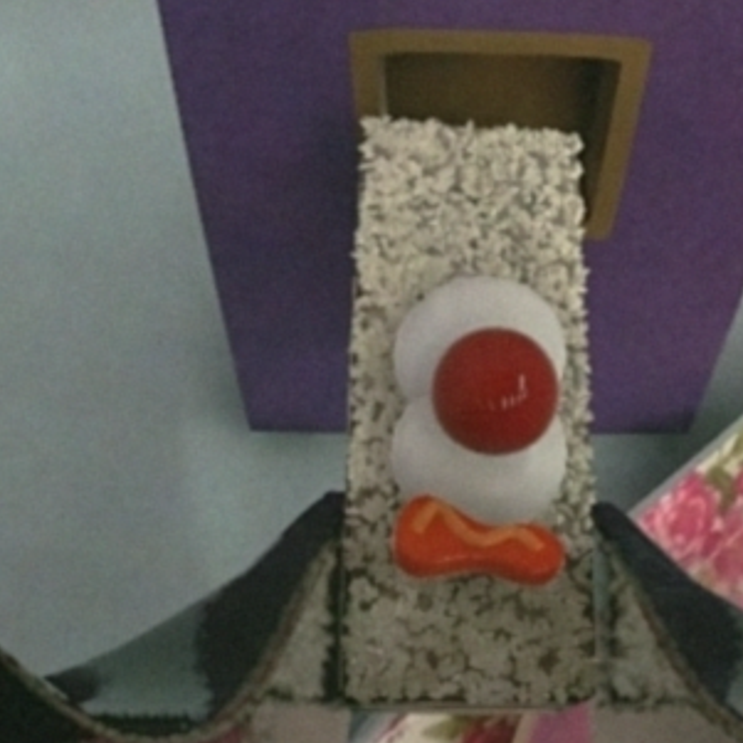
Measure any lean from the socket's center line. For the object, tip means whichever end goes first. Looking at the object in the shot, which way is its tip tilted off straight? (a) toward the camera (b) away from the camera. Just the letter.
a
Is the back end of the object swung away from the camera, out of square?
Yes
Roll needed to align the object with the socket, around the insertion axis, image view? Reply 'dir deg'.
ccw 4
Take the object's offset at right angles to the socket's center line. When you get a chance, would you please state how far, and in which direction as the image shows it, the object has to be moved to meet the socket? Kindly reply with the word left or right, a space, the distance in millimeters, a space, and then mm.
right 4.9 mm
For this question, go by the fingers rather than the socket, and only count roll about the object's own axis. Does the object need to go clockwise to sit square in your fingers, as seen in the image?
No
